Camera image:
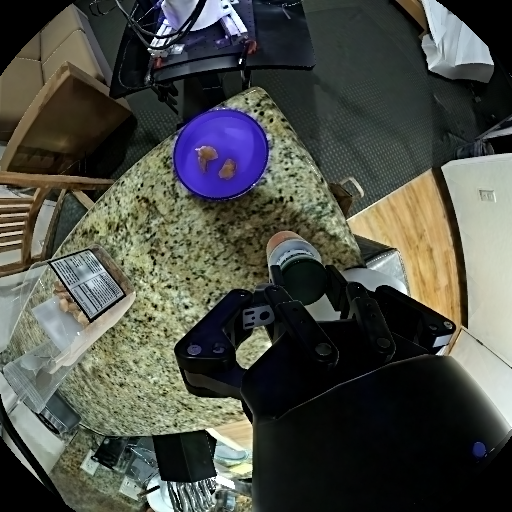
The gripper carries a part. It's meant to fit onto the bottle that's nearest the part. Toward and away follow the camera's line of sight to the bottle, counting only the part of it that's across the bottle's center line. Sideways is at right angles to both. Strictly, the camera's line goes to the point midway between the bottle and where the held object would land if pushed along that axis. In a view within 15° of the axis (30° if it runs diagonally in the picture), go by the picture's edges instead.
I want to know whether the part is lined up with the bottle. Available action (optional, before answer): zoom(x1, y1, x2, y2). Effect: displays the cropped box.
zoom(250, 230, 350, 330)
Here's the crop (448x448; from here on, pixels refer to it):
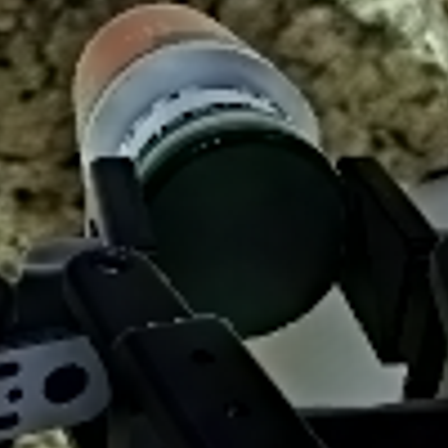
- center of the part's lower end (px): [228, 211]
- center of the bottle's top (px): [223, 201]
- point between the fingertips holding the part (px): [229, 202]
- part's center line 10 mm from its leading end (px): [239, 234]
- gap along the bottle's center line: 6.0 mm
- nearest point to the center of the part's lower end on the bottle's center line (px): [229, 212]
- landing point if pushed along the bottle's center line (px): [222, 200]
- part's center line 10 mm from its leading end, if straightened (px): [238, 229]
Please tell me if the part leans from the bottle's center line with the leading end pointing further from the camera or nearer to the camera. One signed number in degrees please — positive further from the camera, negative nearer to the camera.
-4.3
